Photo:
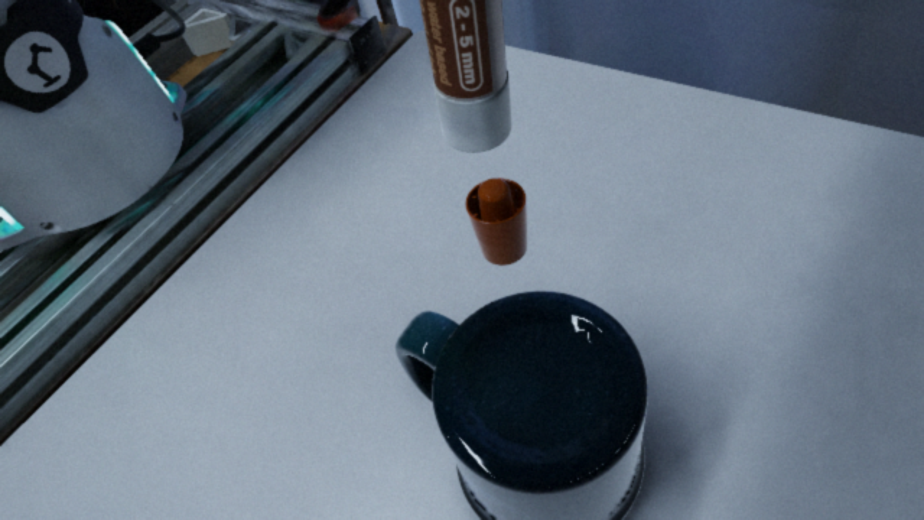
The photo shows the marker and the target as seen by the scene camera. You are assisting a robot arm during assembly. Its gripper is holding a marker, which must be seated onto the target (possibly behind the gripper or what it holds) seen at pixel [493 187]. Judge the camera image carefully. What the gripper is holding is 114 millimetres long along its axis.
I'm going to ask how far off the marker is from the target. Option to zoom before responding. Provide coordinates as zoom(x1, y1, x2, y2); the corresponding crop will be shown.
zoom(370, 0, 590, 220)
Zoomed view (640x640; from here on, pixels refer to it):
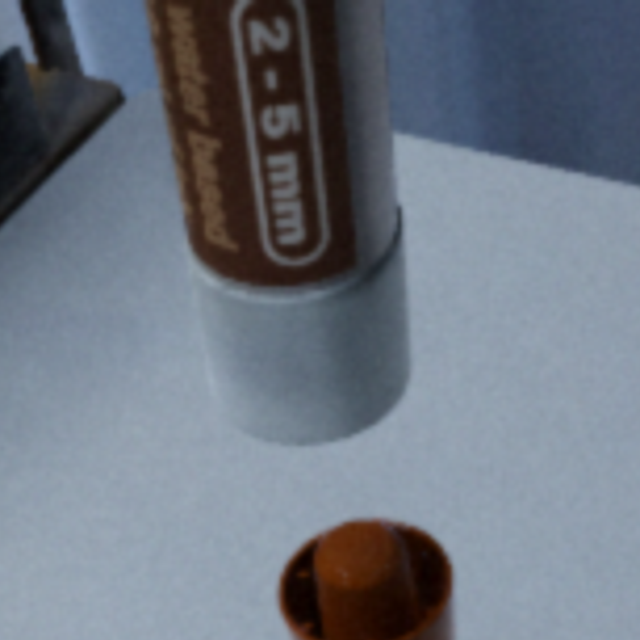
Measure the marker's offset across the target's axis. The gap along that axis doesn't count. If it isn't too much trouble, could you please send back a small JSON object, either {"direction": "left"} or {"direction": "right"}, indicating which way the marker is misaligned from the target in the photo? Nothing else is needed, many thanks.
{"direction": "left"}
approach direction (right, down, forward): [0.17, 0.60, 0.78]
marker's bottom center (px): [311, 374]
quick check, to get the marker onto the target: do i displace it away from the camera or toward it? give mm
away from the camera, 1 mm
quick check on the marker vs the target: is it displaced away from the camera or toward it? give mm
toward the camera, 1 mm
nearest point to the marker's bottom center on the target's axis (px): [323, 363]
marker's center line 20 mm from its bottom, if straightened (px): [273, 181]
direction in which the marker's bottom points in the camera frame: [0.11, 0.58, 0.81]
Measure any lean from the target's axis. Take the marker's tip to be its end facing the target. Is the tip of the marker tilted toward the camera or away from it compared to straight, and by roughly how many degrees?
Away from the camera, 2°
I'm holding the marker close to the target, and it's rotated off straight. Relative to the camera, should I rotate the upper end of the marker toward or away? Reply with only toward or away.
away
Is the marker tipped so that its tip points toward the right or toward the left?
Its tip points toward the left.
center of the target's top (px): [357, 545]
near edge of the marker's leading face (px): [324, 446]
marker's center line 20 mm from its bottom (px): [287, 185]
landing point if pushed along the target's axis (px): [346, 555]
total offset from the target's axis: 2 mm
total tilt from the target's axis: 4°
